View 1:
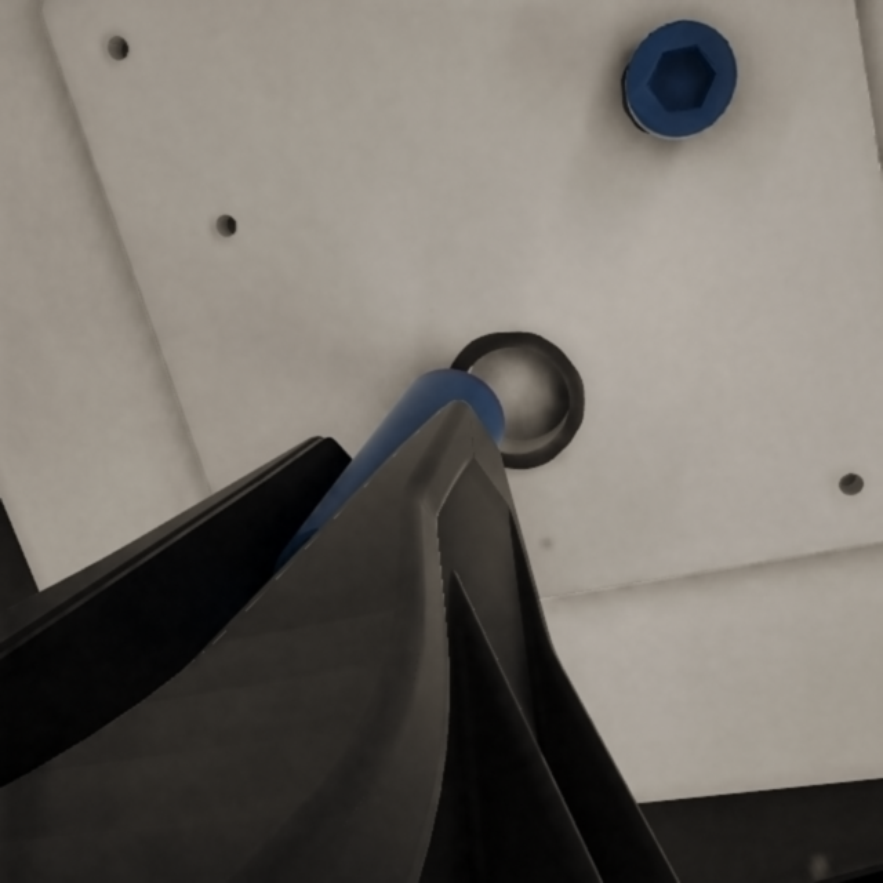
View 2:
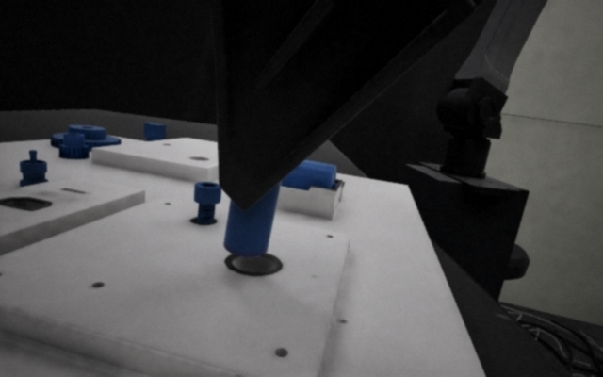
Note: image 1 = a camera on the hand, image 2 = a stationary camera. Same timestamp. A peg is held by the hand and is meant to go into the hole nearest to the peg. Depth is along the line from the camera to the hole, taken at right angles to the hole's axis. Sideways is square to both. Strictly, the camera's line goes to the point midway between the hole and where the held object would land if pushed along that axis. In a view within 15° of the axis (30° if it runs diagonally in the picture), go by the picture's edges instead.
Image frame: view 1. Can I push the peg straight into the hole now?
Not yet. Swing the peg's tail end 6 degrees to the near side, pivoting on its leading end. Move the peg 6.6 mm right and 4.6 mm to the near side. Then guide it straight in.
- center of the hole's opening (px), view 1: (513, 401)
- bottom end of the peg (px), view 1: (451, 419)
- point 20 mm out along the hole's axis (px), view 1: (496, 437)
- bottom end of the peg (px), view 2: (245, 247)
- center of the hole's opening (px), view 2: (254, 262)
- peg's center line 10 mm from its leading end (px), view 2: (250, 221)
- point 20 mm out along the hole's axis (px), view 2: (259, 213)
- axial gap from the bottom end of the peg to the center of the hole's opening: 9.2 mm
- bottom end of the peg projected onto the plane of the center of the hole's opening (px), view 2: (243, 270)
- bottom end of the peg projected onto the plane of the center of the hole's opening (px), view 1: (462, 404)
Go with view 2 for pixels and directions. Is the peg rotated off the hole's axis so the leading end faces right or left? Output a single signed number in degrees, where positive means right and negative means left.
-4
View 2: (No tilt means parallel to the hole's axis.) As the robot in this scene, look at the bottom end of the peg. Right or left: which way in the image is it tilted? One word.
left
